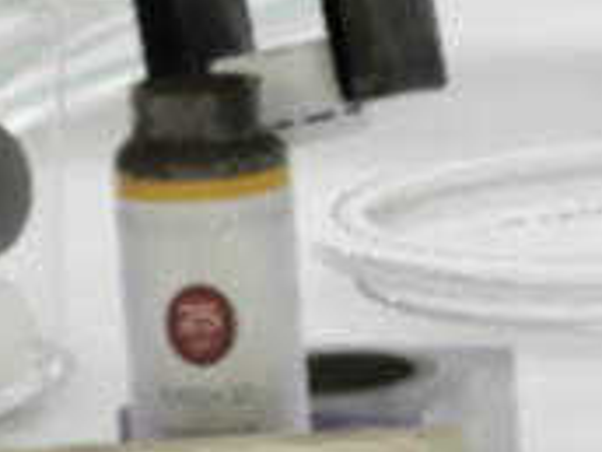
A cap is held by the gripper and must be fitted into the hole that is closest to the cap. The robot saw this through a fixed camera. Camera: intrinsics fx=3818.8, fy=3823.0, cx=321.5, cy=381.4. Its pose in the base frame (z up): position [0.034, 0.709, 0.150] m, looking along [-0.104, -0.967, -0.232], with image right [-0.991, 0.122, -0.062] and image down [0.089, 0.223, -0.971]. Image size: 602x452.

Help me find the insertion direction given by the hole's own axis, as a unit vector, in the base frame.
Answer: [0.00, 0.00, -1.00]
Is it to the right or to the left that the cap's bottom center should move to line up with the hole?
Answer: Right
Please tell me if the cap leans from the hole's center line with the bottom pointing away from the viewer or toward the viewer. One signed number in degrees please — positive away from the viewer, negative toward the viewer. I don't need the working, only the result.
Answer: -7
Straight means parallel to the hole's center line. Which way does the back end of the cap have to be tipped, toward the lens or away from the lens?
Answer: Toward the lens
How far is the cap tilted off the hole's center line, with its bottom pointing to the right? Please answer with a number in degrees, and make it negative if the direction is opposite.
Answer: 8
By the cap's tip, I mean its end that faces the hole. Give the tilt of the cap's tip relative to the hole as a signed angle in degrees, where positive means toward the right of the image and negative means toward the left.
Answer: +8°
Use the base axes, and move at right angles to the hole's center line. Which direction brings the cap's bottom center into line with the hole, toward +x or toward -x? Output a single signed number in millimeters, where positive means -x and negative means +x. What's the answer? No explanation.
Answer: 2.2
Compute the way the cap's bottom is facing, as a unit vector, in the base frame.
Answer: [-0.13, 0.13, -0.98]
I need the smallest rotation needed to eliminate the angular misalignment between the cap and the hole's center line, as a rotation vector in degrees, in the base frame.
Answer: [-8, -7, 0]
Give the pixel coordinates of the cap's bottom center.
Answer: [301, 141]
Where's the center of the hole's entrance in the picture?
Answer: [331, 373]
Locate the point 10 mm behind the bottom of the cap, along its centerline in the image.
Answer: [287, 72]
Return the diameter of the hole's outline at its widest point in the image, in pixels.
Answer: 172
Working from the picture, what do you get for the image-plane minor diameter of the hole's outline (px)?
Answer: 40
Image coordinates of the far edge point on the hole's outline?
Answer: [329, 353]
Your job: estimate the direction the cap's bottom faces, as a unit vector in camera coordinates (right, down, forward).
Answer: [0.21, 0.97, 0.11]
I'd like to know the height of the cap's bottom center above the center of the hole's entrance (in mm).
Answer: 34.6
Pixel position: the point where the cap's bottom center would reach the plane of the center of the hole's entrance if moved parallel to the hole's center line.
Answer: [317, 376]
